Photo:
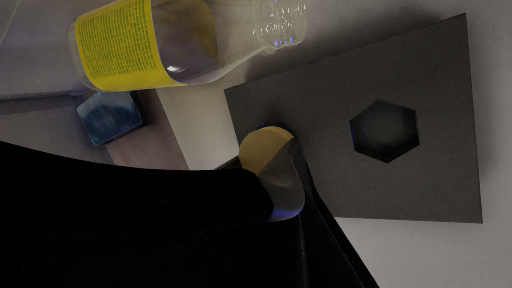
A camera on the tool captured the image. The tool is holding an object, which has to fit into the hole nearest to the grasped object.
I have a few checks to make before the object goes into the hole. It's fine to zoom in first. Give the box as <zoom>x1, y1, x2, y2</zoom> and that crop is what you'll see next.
<zoom>220, 80, 350, 210</zoom>
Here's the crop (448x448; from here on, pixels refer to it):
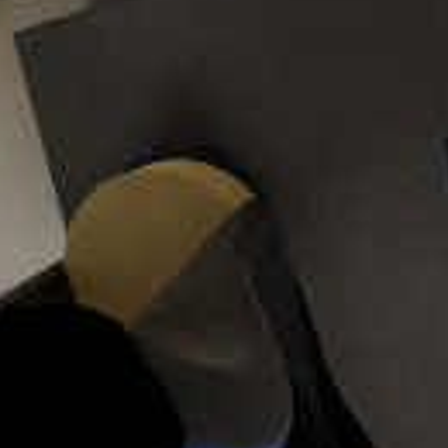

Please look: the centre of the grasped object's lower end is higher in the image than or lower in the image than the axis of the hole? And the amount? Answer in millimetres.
Lower, 0.1 mm

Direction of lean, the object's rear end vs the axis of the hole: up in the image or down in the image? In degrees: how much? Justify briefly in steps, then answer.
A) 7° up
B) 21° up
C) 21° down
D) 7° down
Leading end at [182, 253]
10 mm back along its center line: [163, 267]
If it were straight, that would be at [156, 273]
The difference has a component of 7.0 px up in the image
At about 5.9 px/mm, that's 7.0 / 5.9 = 1.2 mm
Its rear end leans asin(1.2 / 10) = 7° that way, so its leading end points down in the image
So: A

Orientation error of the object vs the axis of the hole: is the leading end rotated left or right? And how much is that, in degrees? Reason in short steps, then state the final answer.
Leading end at [182, 253]
10 mm back along its center line: [163, 267]
If it were straight, that would be at [156, 273]
The difference has a component of 6.8 px right
At about 5.83 px/mm, that's 6.8 / 5.83 = 1.2 mm
Its rear end leans asin(1.2 / 10) = 7° that way, so its leading end points left
So: Left, 7°

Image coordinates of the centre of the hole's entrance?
[188, 228]

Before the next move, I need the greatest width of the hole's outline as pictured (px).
181 px

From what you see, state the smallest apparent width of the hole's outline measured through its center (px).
157 px

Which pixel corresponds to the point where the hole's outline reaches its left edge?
[109, 215]

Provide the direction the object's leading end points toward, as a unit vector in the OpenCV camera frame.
[0.36, -0.18, 0.91]

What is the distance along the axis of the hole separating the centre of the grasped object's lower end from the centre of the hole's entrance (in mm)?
12.3 mm

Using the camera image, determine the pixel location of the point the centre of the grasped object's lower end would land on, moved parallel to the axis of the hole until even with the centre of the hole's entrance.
[210, 232]
